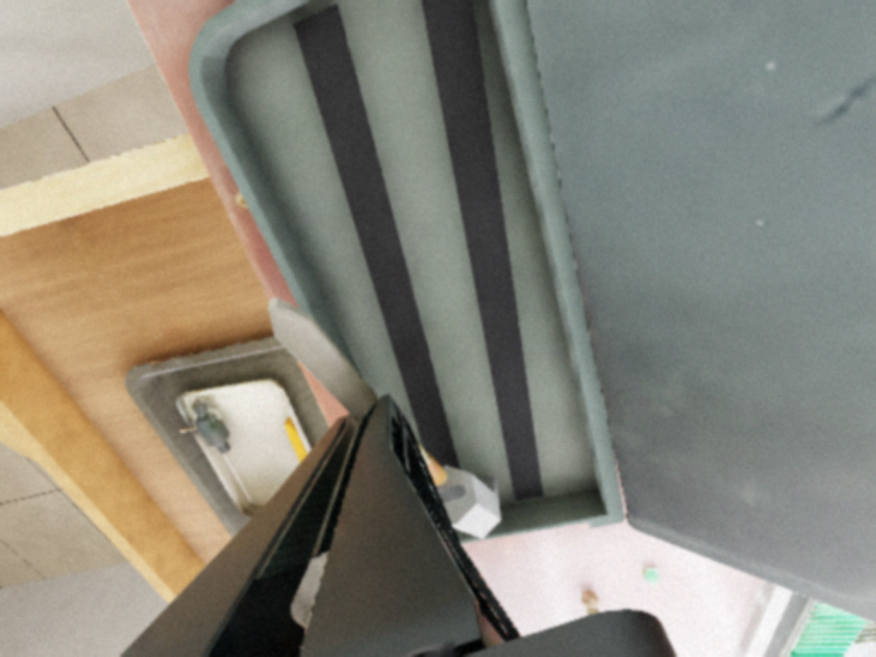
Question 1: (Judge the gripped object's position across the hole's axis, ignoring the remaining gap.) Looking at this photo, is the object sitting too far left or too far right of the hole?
It's sitting too far left.
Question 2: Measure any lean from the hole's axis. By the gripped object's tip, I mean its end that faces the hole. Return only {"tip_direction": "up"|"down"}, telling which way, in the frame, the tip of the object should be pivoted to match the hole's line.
{"tip_direction": "up"}
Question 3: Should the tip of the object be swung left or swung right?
It should be swung left.
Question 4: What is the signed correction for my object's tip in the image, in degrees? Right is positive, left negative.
-4°
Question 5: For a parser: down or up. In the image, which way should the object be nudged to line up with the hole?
down
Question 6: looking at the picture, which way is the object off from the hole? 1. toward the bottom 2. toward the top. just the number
2
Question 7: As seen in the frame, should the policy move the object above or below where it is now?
Below
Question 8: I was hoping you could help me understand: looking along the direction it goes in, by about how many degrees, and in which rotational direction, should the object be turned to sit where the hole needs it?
7° clockwise
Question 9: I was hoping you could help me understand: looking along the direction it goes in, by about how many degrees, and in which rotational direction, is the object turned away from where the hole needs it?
7° counterclockwise
